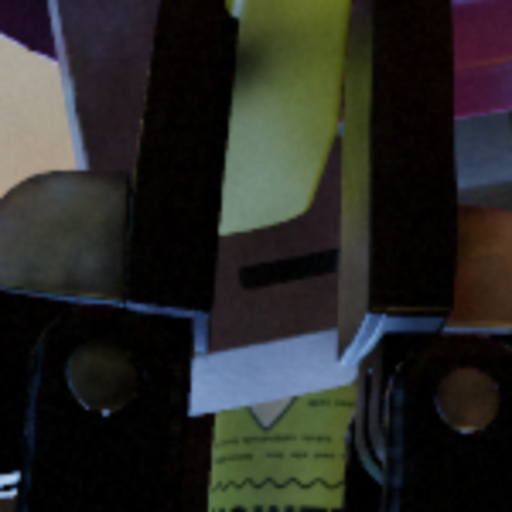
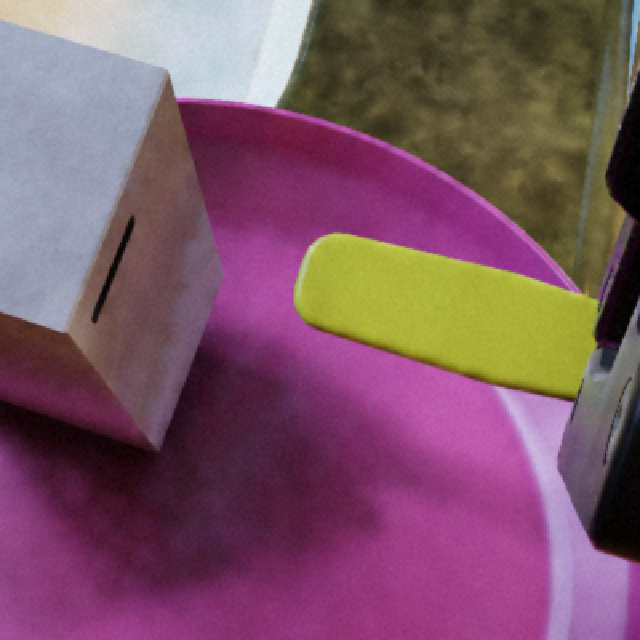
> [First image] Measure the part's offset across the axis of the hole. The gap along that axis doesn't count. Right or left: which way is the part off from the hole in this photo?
It's off to the left.
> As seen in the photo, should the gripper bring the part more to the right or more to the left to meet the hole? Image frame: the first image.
It should bring it more to the right.
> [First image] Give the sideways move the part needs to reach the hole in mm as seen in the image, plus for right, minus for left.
+7.2 mm
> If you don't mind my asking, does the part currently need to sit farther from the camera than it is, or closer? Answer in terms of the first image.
farther
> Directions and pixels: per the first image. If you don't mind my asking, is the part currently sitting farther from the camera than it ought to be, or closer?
closer
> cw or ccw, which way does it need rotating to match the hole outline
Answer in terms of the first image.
cw
